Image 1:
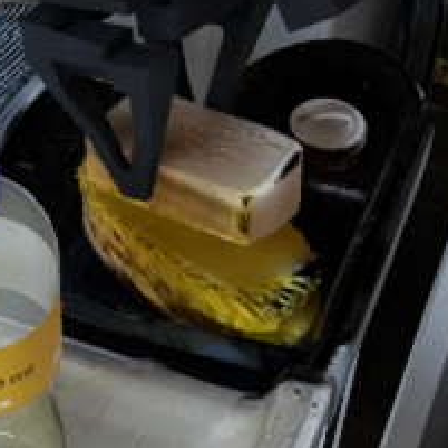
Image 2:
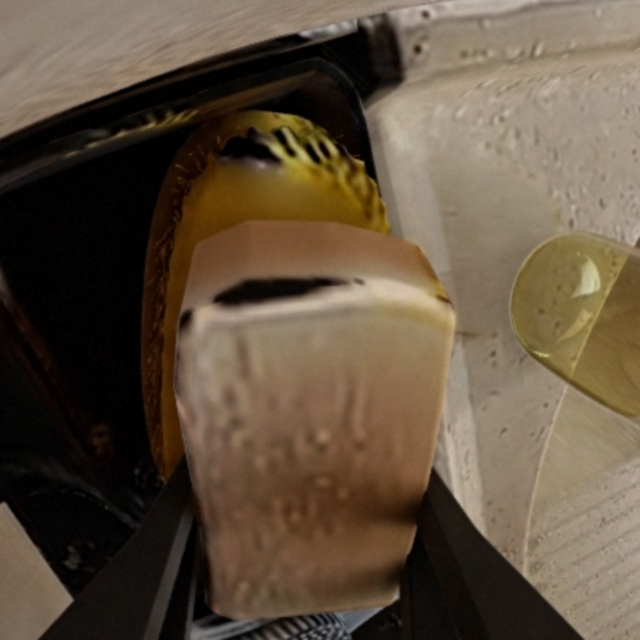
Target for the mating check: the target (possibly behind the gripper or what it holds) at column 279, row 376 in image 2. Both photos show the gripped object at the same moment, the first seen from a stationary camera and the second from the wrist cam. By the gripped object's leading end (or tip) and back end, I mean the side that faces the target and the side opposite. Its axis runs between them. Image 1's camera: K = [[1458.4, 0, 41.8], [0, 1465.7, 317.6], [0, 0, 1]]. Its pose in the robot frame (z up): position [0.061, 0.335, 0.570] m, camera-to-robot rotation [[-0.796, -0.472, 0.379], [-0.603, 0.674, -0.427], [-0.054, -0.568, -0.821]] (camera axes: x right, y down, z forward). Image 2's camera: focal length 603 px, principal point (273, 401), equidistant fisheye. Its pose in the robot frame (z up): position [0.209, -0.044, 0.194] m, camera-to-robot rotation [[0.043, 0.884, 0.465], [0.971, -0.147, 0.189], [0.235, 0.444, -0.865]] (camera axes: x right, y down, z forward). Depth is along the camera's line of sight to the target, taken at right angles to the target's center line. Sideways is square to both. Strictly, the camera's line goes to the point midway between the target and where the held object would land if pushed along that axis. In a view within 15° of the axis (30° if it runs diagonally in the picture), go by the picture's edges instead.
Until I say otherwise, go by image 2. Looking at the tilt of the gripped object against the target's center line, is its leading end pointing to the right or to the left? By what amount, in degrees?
18 deg right
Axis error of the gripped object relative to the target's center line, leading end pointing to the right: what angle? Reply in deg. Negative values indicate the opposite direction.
18
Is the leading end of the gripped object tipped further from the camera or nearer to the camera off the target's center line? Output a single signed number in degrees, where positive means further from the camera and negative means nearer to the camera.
-3
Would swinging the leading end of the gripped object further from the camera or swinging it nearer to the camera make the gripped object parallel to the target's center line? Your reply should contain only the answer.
further
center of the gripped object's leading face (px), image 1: (196, 192)
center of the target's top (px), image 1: (195, 214)
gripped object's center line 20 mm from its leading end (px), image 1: (197, 151)
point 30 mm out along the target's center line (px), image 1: (197, 169)
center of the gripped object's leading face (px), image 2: (301, 403)
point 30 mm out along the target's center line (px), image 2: (314, 435)
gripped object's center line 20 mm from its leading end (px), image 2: (303, 465)
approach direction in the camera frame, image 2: [-0.24, -0.44, 0.86]
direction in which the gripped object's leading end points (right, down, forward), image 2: [0.02, -0.62, 0.78]
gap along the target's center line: 16.8 mm
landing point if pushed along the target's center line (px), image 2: (283, 373)
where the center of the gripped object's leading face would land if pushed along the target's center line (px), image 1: (195, 216)
